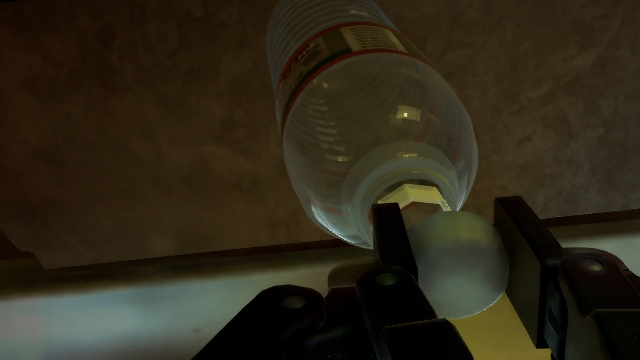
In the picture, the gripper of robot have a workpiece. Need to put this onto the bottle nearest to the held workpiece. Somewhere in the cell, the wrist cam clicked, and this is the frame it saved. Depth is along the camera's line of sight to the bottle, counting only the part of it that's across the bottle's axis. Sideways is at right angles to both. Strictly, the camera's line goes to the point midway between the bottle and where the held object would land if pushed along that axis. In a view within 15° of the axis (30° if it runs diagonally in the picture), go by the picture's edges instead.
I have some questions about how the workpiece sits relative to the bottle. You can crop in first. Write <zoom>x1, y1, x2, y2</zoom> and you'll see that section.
<zoom>320, 140, 520, 340</zoom>
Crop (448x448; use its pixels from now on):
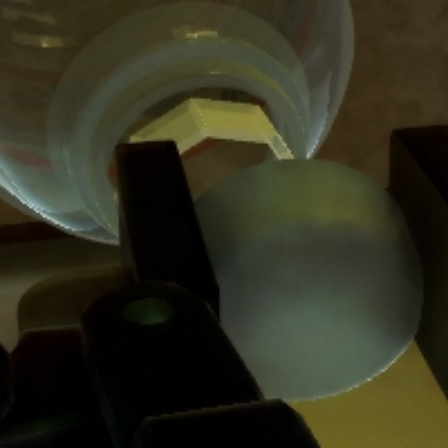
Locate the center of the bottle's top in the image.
(218, 205)
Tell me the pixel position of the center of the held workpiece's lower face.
(286, 256)
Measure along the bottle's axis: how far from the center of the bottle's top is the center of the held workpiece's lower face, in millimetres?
10.5 mm
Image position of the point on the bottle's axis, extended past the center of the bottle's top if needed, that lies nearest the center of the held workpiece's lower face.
(241, 254)
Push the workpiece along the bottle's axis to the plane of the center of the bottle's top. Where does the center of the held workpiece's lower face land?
(260, 207)
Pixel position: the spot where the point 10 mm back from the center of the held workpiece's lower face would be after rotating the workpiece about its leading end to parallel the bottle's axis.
(313, 308)
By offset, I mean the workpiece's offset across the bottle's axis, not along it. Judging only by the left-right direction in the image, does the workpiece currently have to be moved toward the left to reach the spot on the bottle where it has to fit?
Yes
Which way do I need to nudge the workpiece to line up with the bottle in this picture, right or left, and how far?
Left, 4.5 mm
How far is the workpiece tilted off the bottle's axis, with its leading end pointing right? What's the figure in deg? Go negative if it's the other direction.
+7
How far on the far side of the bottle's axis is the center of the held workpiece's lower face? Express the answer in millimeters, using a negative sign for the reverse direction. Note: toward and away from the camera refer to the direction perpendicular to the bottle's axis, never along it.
+3.1
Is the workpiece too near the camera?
No
